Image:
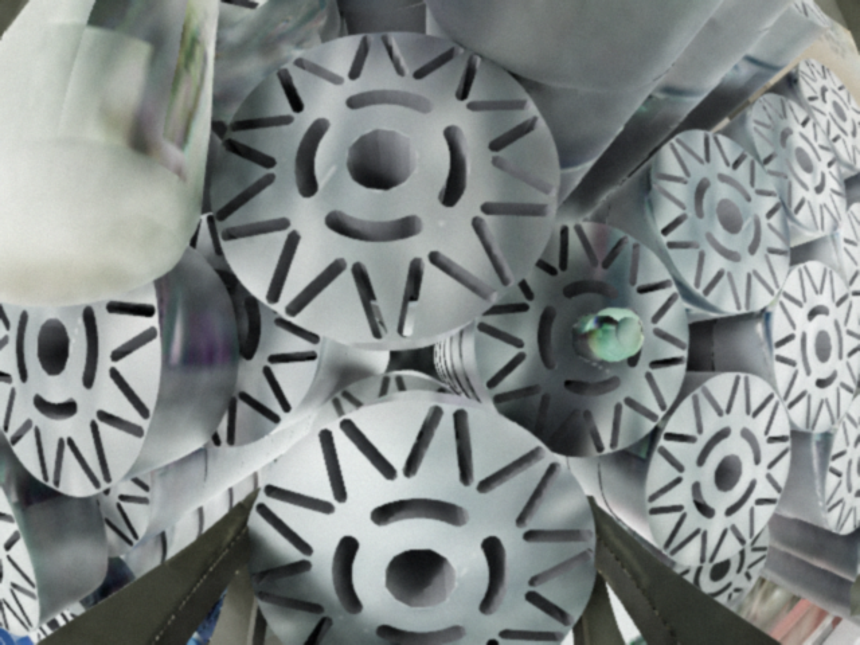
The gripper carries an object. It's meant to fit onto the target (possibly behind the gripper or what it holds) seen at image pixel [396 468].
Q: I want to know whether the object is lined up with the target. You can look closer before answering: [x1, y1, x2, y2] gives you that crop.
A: [280, 175, 750, 645]
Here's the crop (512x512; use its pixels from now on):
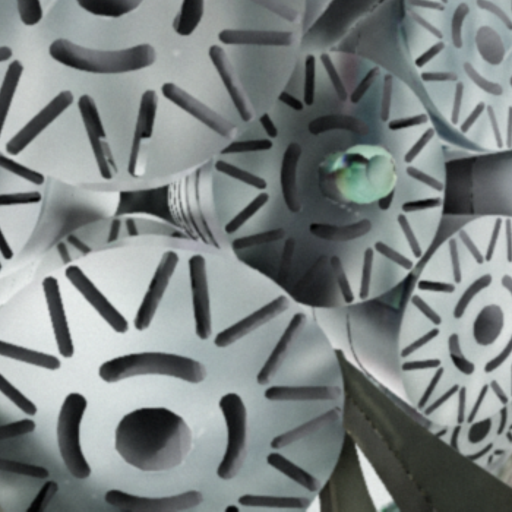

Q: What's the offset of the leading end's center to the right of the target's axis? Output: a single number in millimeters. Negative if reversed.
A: 11

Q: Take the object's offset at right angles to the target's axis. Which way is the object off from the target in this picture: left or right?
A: right

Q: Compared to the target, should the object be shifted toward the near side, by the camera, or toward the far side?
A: Toward the near side, 2 mm.

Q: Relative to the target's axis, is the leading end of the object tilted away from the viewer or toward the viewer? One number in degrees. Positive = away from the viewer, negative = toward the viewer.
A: 1

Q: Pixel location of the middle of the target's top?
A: (127, 319)

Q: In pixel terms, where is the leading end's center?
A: (156, 370)

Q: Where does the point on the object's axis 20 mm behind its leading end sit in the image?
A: (155, 399)

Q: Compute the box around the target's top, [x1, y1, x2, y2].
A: [26, 215, 230, 412]

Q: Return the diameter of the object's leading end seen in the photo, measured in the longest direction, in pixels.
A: 270

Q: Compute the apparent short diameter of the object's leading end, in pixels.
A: 246

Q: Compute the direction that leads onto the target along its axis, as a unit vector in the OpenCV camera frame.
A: [-0.01, 0.09, 1.00]

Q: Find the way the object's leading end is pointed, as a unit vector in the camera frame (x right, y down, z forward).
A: [0.00, 0.11, 0.99]

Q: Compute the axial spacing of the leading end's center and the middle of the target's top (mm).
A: 42

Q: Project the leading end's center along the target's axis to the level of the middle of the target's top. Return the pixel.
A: (156, 329)

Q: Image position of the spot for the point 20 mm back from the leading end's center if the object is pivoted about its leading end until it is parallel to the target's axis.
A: (156, 400)
